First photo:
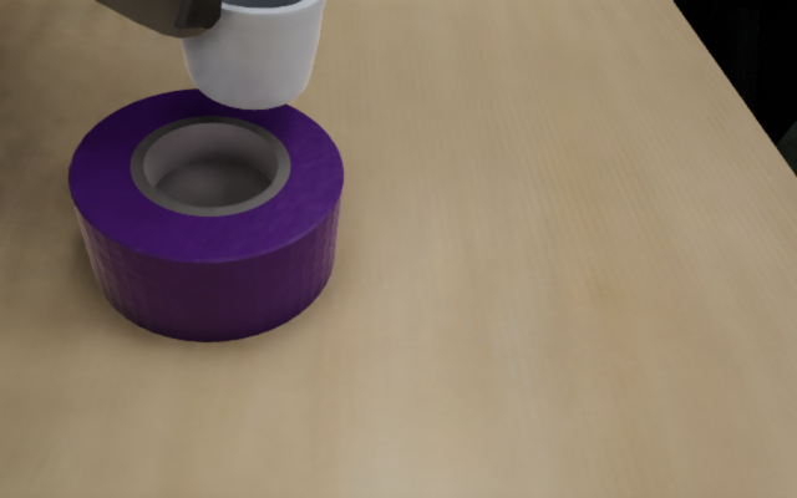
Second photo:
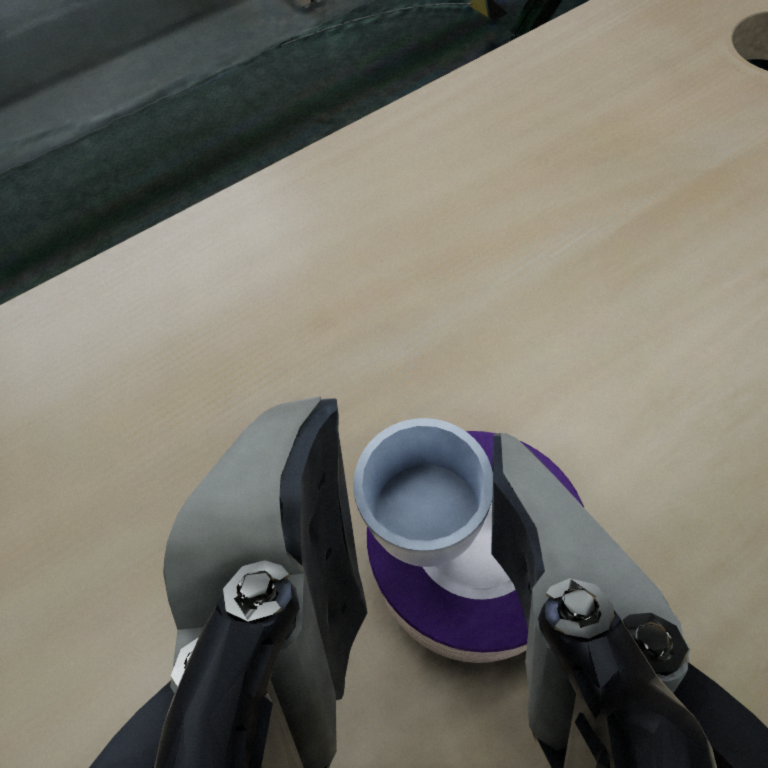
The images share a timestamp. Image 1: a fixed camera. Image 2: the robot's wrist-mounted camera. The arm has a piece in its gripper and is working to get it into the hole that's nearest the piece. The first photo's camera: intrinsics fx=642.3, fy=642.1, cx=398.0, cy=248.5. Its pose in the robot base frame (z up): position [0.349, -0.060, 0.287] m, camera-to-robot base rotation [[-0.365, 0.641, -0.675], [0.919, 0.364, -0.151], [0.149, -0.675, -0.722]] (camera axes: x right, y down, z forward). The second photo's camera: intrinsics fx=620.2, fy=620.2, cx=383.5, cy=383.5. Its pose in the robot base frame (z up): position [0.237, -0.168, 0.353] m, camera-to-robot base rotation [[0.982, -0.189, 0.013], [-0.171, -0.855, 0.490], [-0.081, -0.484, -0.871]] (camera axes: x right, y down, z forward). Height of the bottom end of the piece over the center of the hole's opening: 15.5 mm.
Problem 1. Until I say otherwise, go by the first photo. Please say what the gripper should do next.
Move the piece 9 mm left and 10 mm toward the camera. Then guide it straight in.
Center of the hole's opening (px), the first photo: [212, 162]
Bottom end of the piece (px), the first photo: [249, 77]
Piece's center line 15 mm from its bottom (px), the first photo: [250, 12]
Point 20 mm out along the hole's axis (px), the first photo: [206, 84]
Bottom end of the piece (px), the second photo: [425, 515]
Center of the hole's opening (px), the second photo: [477, 531]
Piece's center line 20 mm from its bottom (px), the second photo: [423, 485]
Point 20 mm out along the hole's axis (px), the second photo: [481, 507]
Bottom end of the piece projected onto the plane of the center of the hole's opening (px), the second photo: [427, 533]
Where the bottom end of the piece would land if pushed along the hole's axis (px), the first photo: [251, 135]
